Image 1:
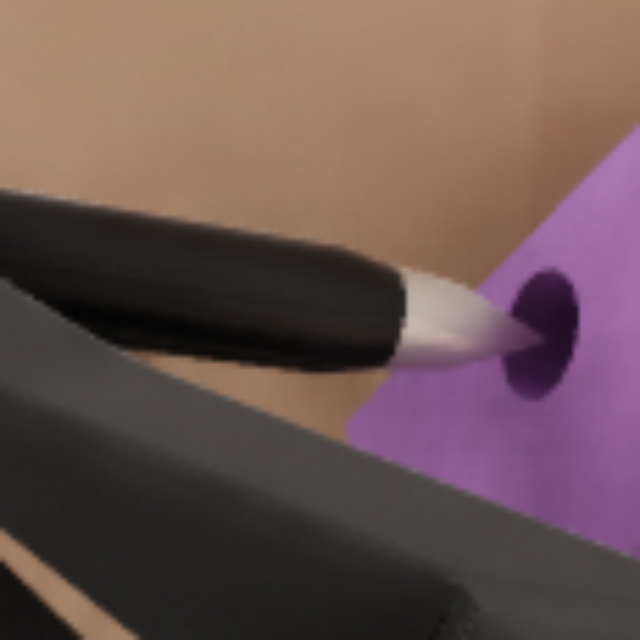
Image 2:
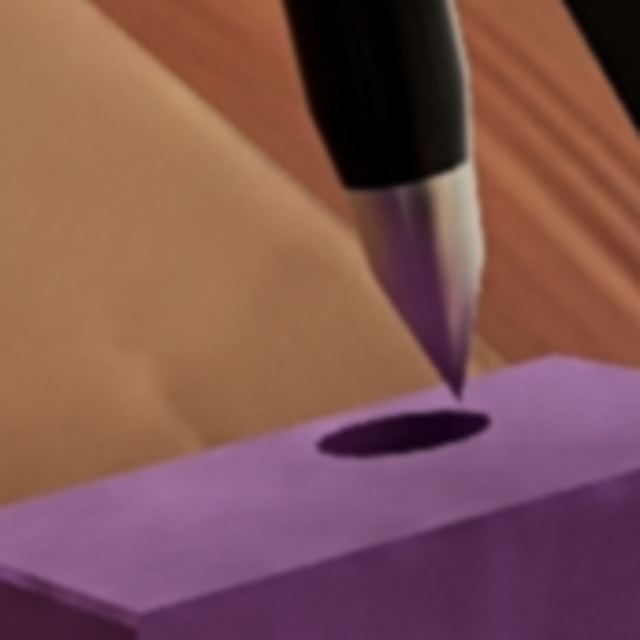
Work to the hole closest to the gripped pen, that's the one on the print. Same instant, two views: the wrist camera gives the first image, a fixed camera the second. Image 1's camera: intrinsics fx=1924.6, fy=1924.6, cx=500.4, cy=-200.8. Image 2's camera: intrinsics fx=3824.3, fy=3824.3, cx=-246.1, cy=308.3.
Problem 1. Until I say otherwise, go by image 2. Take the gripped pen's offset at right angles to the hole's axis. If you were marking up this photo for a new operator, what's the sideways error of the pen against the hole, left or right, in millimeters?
Right, 3.7 mm
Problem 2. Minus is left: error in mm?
3.7 mm
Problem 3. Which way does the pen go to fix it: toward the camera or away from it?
Away from the camera, 1.0 mm.
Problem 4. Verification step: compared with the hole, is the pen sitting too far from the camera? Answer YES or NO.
NO
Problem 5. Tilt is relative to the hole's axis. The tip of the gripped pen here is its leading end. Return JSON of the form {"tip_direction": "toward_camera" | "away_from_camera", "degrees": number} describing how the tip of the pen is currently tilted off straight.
{"tip_direction": "away_from_camera", "degrees": 4}
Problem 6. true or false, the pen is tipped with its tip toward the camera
false
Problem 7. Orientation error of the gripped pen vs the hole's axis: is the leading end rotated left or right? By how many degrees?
4° right
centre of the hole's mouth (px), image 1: (539, 334)
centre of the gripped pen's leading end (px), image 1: (548, 340)
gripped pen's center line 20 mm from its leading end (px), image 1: (323, 308)
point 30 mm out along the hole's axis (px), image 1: (217, 253)
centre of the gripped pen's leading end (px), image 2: (460, 403)
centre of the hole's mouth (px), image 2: (403, 433)
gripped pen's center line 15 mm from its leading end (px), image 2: (405, 169)
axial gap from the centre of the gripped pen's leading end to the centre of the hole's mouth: 1.6 mm
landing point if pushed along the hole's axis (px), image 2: (464, 428)
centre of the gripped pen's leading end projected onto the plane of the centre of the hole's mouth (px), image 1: (564, 344)
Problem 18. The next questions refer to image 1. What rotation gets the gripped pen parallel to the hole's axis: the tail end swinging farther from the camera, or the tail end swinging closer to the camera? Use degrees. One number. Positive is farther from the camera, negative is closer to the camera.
-3
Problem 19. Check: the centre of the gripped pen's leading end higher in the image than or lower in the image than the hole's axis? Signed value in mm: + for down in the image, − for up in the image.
0.3
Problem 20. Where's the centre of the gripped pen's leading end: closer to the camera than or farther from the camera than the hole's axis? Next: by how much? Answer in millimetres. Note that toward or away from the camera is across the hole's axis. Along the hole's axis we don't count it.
3.8 mm closer
